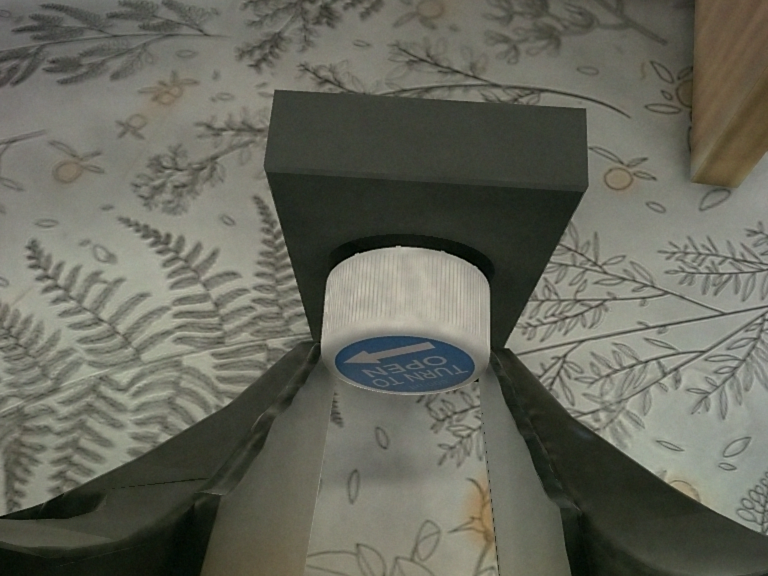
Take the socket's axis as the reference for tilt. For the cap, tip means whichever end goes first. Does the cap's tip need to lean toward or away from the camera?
It needs to lean toward the camera.
